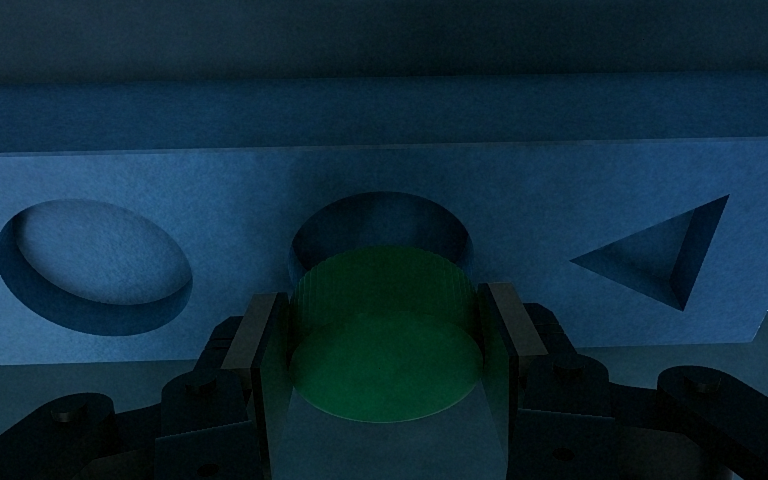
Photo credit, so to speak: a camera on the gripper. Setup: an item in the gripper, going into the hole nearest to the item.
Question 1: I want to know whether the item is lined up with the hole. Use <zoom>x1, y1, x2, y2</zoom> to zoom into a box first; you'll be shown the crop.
<zoom>210, 50, 580, 420</zoom>
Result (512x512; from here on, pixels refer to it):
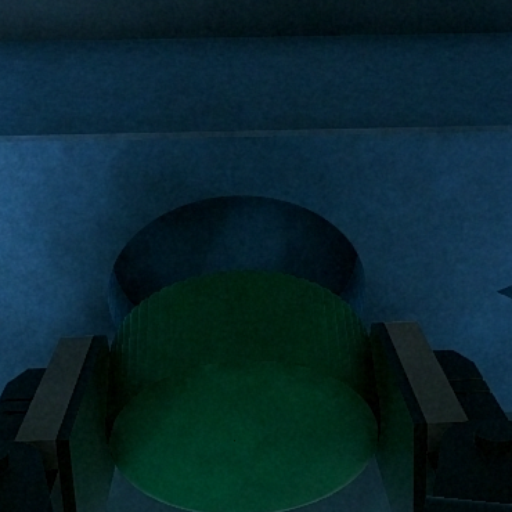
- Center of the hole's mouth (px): (237, 298)
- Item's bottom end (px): (240, 360)
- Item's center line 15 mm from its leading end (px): (244, 437)
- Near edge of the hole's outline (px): (231, 195)
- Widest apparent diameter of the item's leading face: 261 px
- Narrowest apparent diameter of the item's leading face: 166 px
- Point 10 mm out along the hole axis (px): (239, 341)
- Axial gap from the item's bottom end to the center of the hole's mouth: 10.0 mm
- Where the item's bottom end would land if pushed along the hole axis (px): (238, 317)
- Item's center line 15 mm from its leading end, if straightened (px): (244, 433)

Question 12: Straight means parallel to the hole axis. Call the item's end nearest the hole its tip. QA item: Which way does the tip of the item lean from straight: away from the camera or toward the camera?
The tip leans 4.3° toward the camera.

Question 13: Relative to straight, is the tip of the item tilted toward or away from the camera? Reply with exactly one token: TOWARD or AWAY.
TOWARD

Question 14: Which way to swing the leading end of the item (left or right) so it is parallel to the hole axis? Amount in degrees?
Left, 0.5°

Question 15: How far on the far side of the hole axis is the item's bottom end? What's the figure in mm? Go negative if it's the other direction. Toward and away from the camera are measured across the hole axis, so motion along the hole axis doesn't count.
4.3
